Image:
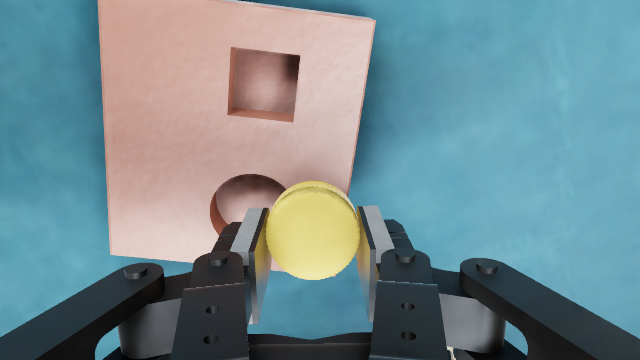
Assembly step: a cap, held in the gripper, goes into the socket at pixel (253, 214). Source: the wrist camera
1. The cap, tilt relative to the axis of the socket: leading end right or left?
right
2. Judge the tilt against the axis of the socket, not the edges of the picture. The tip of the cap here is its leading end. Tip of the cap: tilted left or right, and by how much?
Right by 3°
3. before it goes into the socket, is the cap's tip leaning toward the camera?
no
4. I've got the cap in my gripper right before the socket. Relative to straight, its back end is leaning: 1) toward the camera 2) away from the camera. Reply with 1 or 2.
1
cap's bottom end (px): [313, 223]
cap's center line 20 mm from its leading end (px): [313, 234]
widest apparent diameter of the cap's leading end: 86 px
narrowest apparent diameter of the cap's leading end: 85 px
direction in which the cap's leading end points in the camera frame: [-0.01, -0.07, 1.00]
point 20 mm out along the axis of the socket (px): [245, 240]
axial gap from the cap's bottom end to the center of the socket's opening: 7.1 mm
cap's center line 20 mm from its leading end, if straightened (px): [313, 252]
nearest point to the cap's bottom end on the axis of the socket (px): [250, 223]
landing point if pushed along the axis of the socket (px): [313, 214]
